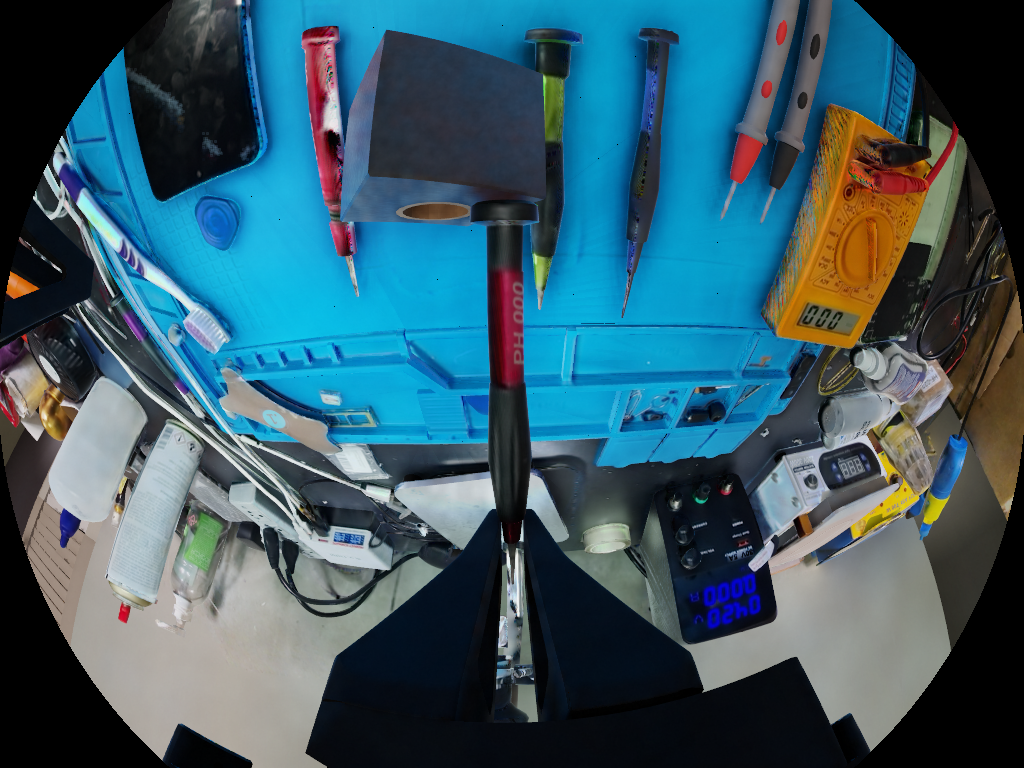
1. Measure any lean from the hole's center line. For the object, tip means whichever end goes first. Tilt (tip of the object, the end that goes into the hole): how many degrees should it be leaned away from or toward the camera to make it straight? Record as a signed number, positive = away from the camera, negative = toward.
9°
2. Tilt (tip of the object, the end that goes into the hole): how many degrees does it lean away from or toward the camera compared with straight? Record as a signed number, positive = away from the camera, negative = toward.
-9°
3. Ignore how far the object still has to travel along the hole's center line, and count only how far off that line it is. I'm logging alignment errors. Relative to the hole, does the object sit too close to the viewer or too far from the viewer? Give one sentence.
It sits too close to the viewer.
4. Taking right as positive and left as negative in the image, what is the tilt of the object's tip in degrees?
-2°
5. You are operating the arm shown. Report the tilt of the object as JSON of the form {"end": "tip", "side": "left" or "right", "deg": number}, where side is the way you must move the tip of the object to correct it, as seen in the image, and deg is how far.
{"end": "tip", "side": "right", "deg": 2}
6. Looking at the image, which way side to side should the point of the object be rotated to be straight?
Right
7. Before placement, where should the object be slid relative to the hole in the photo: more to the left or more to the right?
It should be slid more to the left.
